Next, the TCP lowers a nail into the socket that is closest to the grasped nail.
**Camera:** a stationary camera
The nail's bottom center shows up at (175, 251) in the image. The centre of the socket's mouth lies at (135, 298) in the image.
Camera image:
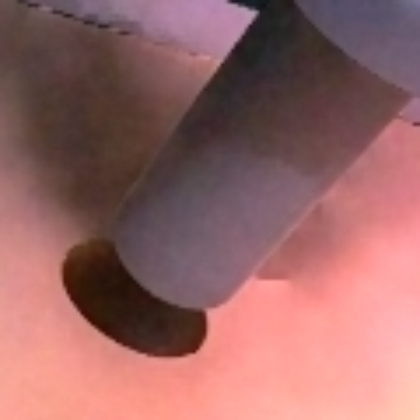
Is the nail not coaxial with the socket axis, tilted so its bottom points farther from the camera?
Yes
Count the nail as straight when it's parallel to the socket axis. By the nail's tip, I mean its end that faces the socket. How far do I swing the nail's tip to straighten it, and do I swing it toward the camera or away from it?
9°, toward the camera
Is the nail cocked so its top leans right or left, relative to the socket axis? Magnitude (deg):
4° right
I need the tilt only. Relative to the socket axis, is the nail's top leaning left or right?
Right
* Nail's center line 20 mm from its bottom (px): (274, 129)
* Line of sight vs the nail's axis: 47°
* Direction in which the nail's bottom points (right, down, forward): [-0.55, 0.51, 0.66]
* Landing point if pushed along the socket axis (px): (142, 302)
